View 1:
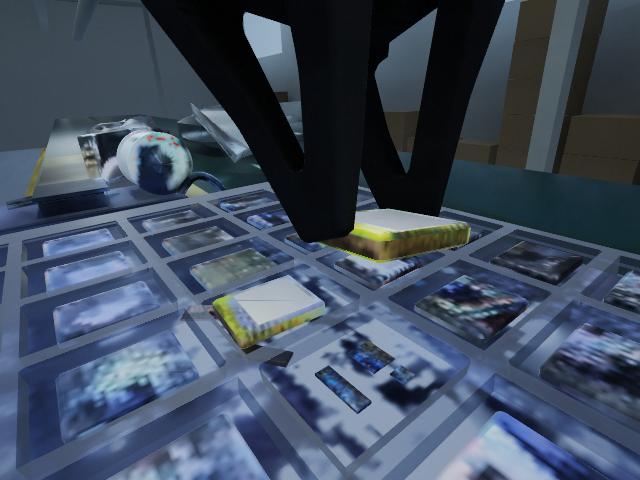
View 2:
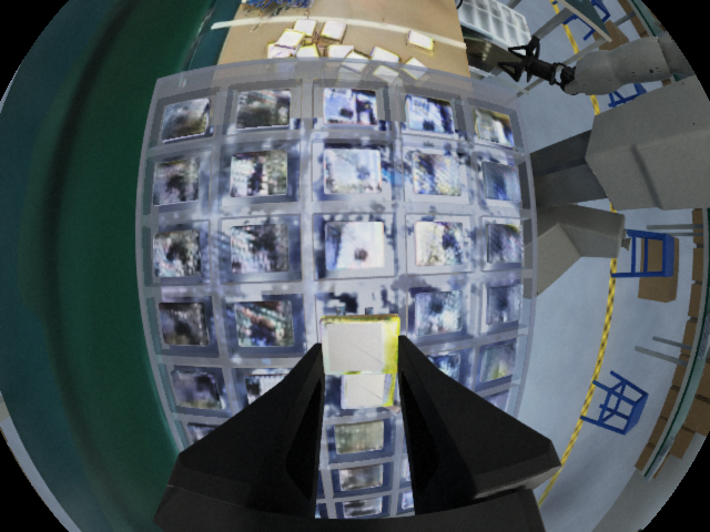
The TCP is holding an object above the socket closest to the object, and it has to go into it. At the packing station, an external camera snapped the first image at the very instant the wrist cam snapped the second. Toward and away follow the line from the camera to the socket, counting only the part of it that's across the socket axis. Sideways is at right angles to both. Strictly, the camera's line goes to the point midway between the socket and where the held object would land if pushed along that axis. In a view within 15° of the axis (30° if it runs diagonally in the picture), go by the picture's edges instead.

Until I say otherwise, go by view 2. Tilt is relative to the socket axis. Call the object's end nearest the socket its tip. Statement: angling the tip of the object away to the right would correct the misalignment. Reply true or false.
false

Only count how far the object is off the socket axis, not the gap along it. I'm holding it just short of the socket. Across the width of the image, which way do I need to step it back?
To the right.

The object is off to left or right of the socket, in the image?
Left

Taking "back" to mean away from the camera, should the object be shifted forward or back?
back

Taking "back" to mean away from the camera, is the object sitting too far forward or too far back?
too far forward
